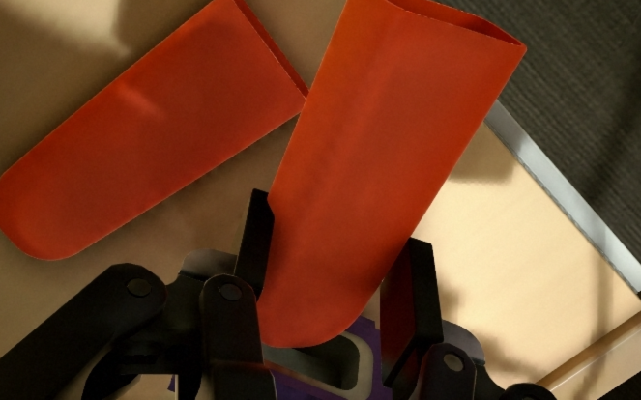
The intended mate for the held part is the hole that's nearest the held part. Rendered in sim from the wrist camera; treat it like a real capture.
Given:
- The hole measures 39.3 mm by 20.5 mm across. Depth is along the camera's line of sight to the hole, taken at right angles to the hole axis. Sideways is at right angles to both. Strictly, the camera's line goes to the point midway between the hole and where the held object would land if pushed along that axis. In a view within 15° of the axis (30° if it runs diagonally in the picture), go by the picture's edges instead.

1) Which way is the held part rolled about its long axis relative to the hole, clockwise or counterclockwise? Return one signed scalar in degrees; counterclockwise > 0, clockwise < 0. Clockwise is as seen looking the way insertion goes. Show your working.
Across its leading end, its midline runs from (252, 331) to (308, 330)
Matched to the hole, that would run from (250, 319) to (311, 342)
So it's rolled about 30° counterclockwise
=> 30

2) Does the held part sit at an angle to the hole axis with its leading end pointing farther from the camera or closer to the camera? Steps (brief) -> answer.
If it were straight, the held part would be seen about 46° from end-on
It's seen about 52° from end-on
Its back end leans 52 - 46 = 6° farther from the camera, so its leading end points closer to the camera
=> Closer

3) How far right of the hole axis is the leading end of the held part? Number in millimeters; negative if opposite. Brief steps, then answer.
Leading end at (281, 331), hole at (298, 344)
Gap along the axis ≈ 1.4 mm
Pushed straight in, it lands at (279, 334)
Its miss has a component of 21.6 px left
Scale that way ≈ 3.39 px/mm
Offset = 21.6 / 3.39 = 6.4 mm
=> -6.4

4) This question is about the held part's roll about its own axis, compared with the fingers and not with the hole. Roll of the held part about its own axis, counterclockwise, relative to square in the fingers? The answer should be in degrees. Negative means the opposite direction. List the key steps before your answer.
Across its leading end, its midline runs from (252, 331) to (308, 330)
Square in the fingers, that would run from (250, 320) to (311, 341)
So it's rolled about 27° counterclockwise
=> 27
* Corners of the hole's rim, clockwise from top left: (244, 296), (360, 343), (356, 395), (230, 345)
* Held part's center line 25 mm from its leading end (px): (314, 266)
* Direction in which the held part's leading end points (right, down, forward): [-0.39, 0.82, 0.42]
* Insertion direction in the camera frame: [-0.39, 0.76, 0.53]
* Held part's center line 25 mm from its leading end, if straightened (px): (314, 274)
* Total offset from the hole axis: 6.4 mm
